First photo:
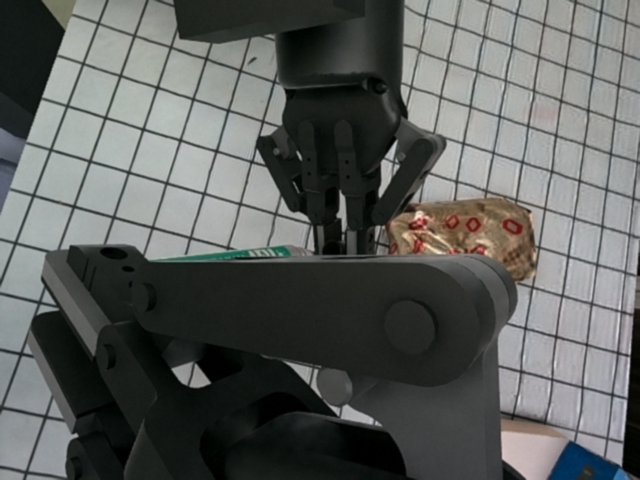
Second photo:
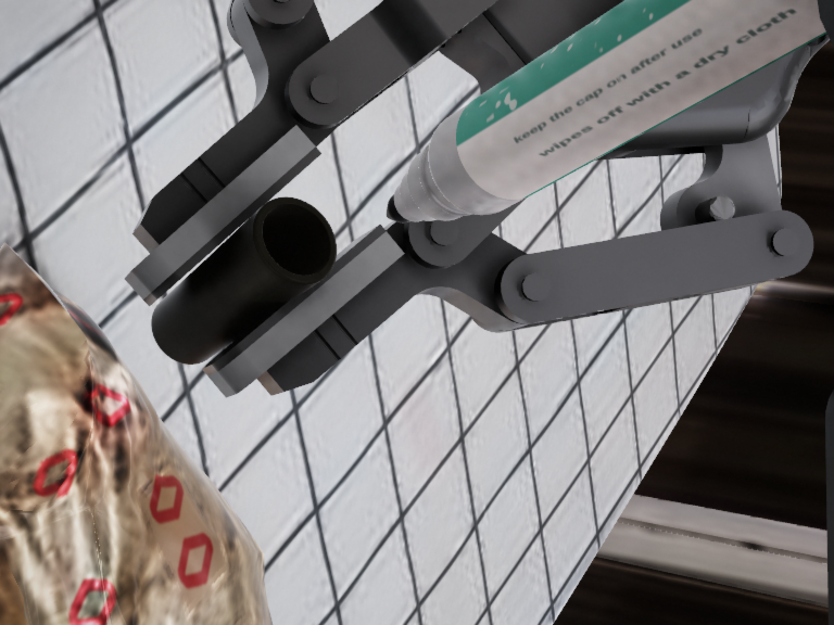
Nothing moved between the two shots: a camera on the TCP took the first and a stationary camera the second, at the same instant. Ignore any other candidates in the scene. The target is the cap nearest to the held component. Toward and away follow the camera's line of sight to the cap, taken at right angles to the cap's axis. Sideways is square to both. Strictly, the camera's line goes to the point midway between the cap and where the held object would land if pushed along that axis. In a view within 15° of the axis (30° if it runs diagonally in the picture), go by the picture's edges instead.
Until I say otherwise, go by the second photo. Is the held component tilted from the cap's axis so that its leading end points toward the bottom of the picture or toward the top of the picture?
Up

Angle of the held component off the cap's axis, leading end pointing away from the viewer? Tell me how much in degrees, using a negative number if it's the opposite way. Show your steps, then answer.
If it were straight, the held component would be seen about 40° from end-on
It's seen about 31° from end-on
Its tail end leans 40 - 31 = 9° toward the viewer, so its leading end points away from the viewer
Answer: 9
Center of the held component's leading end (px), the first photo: (316, 254)
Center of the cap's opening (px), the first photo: (331, 250)
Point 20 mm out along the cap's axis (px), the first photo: (315, 247)
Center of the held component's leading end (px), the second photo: (389, 215)
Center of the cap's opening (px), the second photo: (297, 239)
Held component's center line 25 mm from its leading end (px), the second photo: (465, 169)
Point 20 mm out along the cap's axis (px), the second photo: (356, 190)
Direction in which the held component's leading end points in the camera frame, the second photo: [-0.45, 0.23, 0.86]
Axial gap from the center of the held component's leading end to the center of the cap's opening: 27.1 mm
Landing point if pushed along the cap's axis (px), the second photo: (306, 279)
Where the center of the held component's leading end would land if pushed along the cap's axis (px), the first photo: (338, 258)
